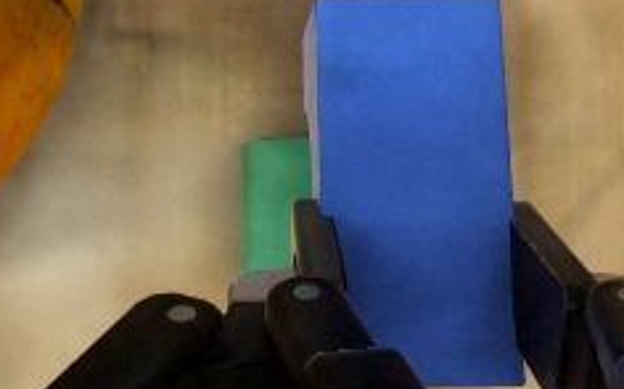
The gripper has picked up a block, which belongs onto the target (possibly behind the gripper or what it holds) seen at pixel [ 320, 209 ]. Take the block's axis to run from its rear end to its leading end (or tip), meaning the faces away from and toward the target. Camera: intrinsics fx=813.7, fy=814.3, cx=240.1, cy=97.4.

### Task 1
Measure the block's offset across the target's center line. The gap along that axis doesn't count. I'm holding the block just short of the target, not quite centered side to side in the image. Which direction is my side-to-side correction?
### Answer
Leftward.
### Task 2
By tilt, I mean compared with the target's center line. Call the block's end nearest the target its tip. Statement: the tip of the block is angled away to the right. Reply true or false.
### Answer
true
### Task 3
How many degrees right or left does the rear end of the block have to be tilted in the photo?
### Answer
4° right.
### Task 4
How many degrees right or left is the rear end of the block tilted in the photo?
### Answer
4° left.
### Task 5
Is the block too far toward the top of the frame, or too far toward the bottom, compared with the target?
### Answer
Too far toward the top
